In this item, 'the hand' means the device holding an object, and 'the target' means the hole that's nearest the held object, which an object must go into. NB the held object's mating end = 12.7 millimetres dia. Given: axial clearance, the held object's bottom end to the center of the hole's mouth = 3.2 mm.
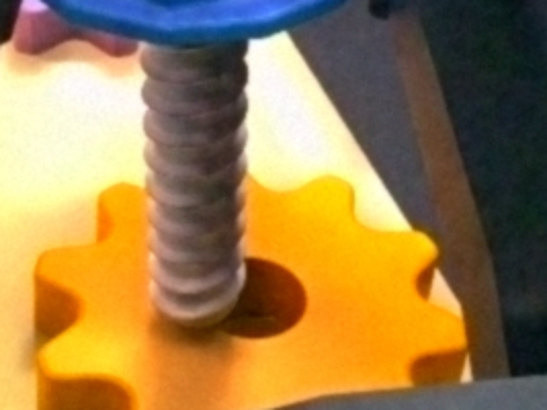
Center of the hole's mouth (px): x=251, y=296
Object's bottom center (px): x=196, y=293
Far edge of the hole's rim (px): x=253, y=257
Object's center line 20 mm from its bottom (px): x=195, y=159
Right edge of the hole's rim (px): x=306, y=301
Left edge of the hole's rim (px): x=195, y=290
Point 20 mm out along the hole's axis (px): x=265, y=167
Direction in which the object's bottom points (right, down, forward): [-0.03, 0.86, 0.51]
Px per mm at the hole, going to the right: 8.2
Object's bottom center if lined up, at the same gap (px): x=253, y=276
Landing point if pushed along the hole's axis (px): x=195, y=313
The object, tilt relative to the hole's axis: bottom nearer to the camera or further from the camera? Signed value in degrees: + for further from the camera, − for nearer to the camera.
0
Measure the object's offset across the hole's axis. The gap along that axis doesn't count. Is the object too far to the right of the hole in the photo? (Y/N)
N
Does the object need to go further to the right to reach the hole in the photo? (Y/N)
Y
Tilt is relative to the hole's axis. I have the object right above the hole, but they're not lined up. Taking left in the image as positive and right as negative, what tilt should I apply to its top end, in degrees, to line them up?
-4°
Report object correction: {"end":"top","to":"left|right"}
{"end":"top","to":"right"}
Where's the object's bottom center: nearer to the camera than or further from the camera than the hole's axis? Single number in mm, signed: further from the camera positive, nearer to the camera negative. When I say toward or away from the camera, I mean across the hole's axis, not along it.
-3.7
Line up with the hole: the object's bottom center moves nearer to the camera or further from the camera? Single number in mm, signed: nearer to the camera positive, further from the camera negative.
-3.7
